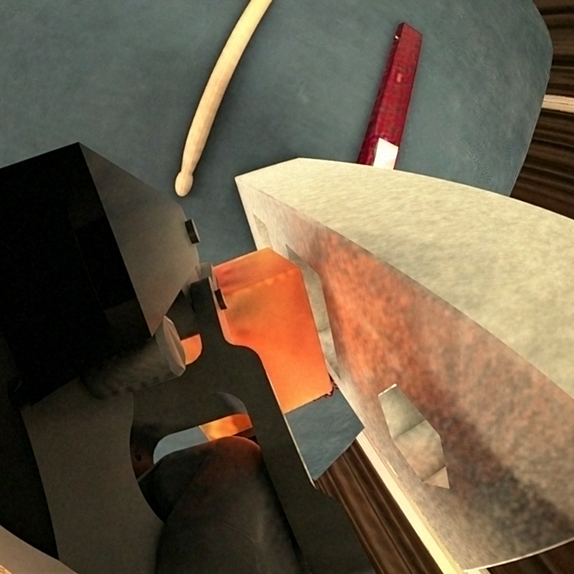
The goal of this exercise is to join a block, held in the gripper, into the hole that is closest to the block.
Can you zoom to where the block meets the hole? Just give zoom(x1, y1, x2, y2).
zoom(130, 110, 470, 450)
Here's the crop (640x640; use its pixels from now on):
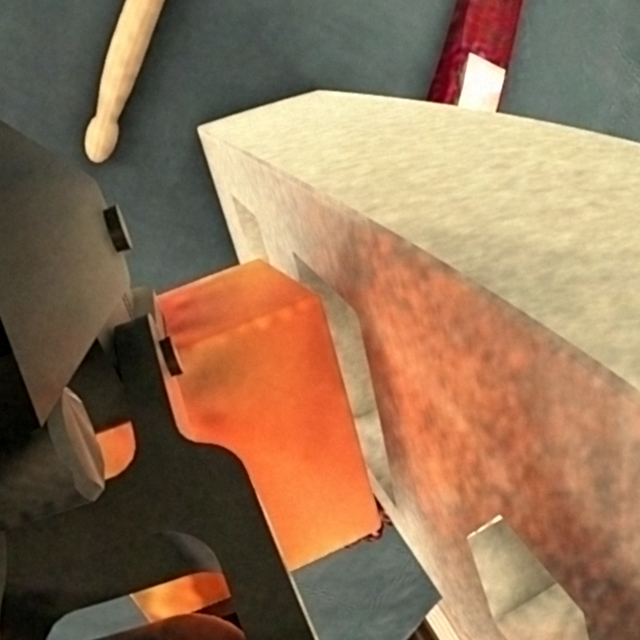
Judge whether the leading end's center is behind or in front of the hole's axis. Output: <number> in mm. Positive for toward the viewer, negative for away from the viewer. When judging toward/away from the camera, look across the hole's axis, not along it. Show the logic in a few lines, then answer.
Leading end at (323, 390), hole at (346, 382)
Gap along the axis ≈ 8.8 mm
Pushed straight in, it lands at (358, 375)
Its miss has a component of 13.8 px toward the viewer
Scale that way ≈ 0.92 px/mm
Offset = 13.8 / 0.92 = 15.0 mm
Answer: 15.0
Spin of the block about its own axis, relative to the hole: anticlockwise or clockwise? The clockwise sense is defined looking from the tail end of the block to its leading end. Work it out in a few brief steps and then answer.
Across its leading end, its midline runs from (288, 270) to (350, 485)
Matched to the hole, that would run from (294, 275) to (344, 478)
So it's rolled about 7° anticlockwise
Answer: anticlockwise
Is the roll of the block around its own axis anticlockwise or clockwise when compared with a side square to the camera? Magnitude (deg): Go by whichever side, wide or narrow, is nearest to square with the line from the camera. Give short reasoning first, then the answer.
Across its leading end, its midline runs from (288, 270) to (350, 485)
Square to the camera, that would run from (270, 274) to (375, 506)
So it's rolled about 31° clockwise
Answer: clockwise, 31 deg
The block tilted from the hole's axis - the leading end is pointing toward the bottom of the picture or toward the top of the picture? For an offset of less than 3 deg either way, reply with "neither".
neither
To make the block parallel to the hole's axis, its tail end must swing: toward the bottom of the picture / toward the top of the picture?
up
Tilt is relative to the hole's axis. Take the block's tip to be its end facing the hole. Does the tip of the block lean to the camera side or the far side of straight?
It leans to the far side, by 5°.
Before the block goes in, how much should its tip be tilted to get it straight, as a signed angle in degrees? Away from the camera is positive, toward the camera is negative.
-5°
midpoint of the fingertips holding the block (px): (164, 448)
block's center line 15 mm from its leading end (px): (262, 418)
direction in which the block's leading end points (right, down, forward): [0.90, -0.38, 0.24]
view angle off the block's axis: 76 deg
